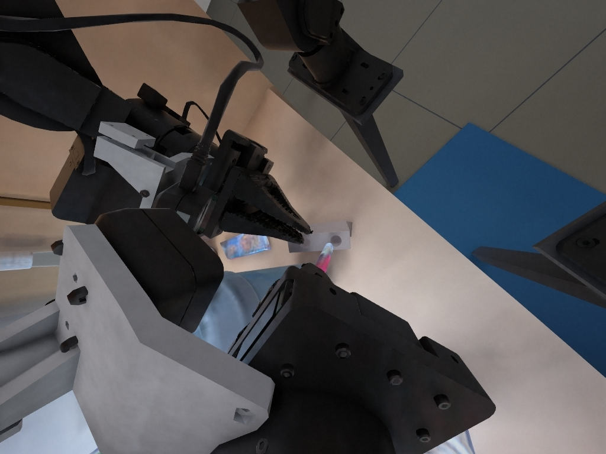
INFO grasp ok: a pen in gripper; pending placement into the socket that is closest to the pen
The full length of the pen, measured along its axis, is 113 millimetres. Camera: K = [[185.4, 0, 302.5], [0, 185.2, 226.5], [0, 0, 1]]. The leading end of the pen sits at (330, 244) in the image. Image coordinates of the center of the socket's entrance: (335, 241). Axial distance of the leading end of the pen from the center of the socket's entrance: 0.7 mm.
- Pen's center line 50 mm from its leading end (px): (324, 259)
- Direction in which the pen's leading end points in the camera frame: [0.26, -0.21, 0.94]
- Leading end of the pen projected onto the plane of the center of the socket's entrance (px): (330, 244)
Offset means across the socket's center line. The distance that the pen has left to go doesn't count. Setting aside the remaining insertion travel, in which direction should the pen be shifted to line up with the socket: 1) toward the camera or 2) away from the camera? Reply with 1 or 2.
1
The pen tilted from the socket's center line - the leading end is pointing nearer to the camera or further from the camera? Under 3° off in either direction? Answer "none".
Further
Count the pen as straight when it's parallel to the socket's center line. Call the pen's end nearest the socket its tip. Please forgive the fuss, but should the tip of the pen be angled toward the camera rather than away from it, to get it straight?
Yes
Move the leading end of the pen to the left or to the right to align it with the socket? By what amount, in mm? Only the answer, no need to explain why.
Right, 8 mm
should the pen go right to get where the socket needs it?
yes
